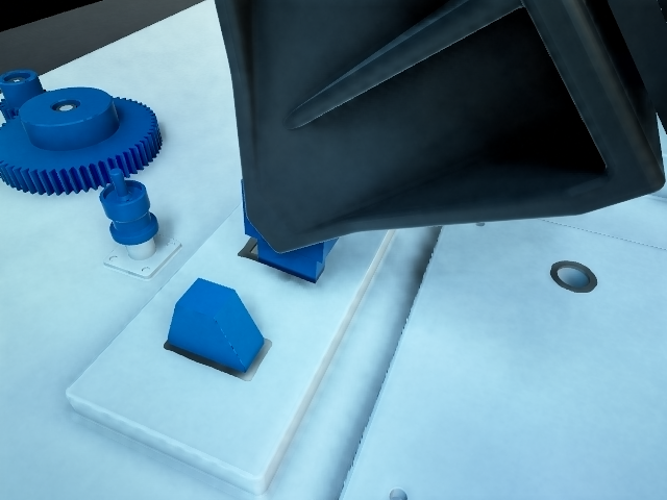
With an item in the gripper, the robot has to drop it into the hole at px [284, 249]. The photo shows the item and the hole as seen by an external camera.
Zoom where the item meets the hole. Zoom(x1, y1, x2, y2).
zoom(250, 220, 460, 430)
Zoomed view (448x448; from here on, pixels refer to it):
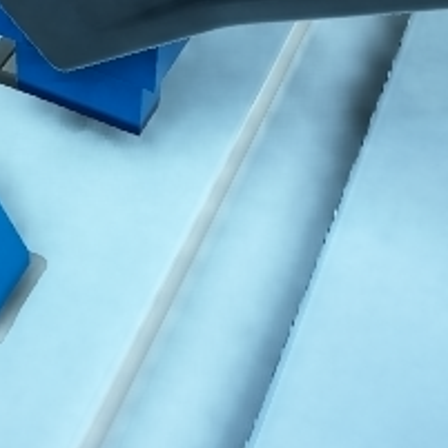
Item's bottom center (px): (91, 92)
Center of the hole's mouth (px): (73, 64)
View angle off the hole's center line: 48°
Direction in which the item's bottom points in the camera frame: [-0.08, 0.71, 0.70]
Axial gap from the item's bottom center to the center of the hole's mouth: 9 mm
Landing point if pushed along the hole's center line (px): (94, 140)

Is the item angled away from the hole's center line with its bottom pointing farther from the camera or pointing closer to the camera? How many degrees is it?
3° farther

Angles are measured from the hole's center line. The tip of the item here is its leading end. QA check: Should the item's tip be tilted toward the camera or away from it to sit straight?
The tip should be tilted 3° toward the camera.

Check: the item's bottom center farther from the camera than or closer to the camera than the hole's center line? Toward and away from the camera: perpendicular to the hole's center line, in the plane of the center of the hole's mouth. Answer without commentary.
Closer

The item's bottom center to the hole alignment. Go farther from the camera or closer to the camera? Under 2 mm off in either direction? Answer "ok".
Farther

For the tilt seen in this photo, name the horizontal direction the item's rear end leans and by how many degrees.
Right, 3°

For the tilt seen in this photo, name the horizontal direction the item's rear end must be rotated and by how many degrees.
Left, 3°

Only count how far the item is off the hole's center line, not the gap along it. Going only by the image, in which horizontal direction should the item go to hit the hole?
Leftward
